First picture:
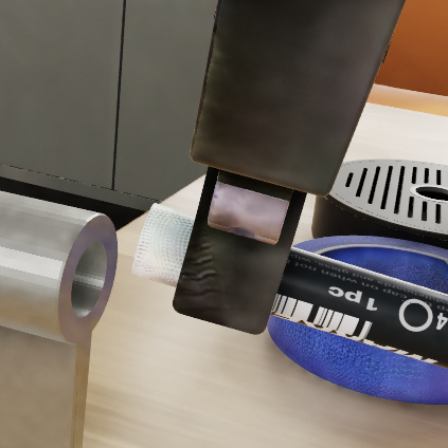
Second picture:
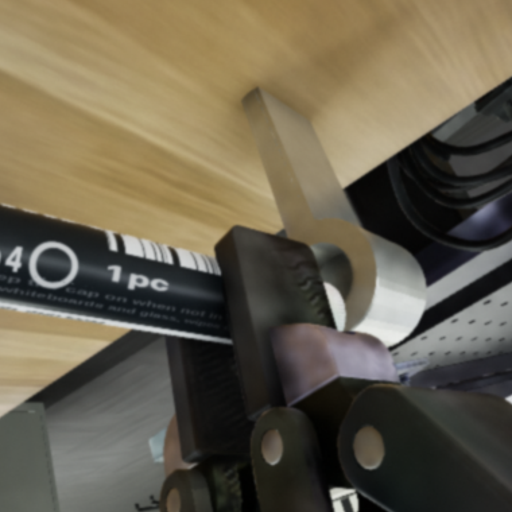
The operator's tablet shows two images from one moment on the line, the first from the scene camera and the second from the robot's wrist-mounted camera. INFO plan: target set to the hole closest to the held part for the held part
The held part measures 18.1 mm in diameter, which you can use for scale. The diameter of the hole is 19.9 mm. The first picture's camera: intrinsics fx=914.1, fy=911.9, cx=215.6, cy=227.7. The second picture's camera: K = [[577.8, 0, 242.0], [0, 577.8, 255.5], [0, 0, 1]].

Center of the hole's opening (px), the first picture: [89, 279]
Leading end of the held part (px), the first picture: [143, 238]
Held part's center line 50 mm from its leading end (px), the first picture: [341, 299]
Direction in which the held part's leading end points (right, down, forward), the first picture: [-0.96, -0.29, 0.02]
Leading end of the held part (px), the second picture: [318, 320]
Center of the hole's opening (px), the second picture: [319, 278]
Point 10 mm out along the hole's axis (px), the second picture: [299, 273]
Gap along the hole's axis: 14.6 mm
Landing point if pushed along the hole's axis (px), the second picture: [348, 325]
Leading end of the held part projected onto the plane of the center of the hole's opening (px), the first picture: [88, 226]
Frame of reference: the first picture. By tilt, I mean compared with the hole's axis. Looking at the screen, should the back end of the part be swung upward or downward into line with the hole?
upward
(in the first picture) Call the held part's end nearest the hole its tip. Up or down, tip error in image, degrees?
Up 4°
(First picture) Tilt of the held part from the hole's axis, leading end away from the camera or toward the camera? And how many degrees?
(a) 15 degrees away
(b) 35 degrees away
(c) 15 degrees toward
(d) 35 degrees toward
c
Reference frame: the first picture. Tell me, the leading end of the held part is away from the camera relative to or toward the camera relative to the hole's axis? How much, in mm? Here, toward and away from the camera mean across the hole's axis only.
Toward, 8.5 mm
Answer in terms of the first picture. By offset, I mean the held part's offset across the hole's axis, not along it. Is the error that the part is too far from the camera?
No
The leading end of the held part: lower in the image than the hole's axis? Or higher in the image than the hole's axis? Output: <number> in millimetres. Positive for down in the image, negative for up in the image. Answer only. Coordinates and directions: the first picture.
-12.9
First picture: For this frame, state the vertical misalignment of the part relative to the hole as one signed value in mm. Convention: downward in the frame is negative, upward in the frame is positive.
+12.9 mm
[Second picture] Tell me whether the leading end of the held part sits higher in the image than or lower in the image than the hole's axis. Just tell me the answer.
Lower
